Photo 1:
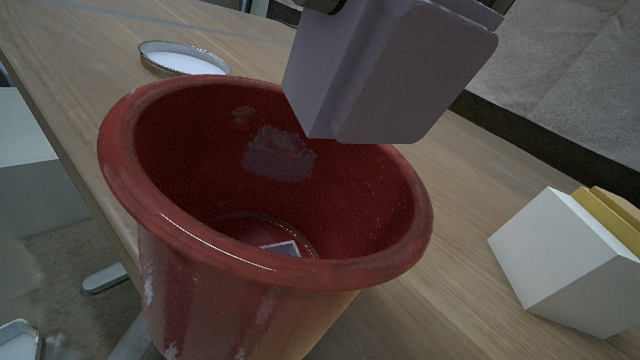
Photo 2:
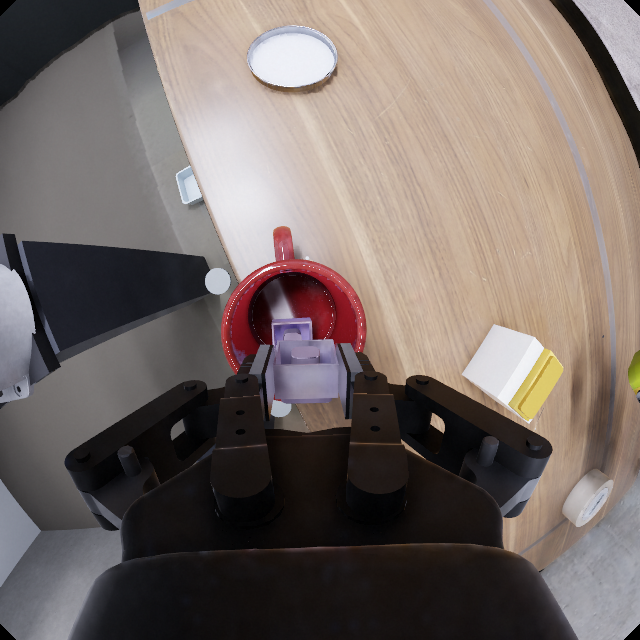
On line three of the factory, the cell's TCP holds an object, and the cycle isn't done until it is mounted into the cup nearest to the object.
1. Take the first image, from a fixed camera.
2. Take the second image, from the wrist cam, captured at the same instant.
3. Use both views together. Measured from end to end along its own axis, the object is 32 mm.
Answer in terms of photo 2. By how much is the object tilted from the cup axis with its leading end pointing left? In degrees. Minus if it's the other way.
-3

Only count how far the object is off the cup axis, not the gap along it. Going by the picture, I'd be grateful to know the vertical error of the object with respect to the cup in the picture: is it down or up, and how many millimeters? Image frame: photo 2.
Down, 9.0 mm

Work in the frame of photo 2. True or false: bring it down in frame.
False

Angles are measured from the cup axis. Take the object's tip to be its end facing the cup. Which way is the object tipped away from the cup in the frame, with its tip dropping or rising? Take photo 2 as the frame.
rising

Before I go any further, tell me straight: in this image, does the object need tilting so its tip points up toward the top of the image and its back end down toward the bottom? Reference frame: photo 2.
No
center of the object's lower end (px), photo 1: (347, 114)
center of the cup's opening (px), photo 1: (297, 140)
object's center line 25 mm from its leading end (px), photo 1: (401, 12)
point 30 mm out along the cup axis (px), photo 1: (335, 36)
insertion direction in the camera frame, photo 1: [-0.35, 0.75, 0.56]
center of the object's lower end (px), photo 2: (305, 355)
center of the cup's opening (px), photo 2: (294, 334)
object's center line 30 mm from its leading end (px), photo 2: (306, 380)
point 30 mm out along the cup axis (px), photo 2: (295, 347)
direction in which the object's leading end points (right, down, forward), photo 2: [-0.05, -0.31, 0.95]
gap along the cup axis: 14.7 mm
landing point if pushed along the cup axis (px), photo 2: (304, 348)
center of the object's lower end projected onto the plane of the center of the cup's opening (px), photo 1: (326, 159)

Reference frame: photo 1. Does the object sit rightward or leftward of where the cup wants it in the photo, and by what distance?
Rightward, 10.1 mm

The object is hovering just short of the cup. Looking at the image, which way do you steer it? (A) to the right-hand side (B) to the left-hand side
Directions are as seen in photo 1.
B
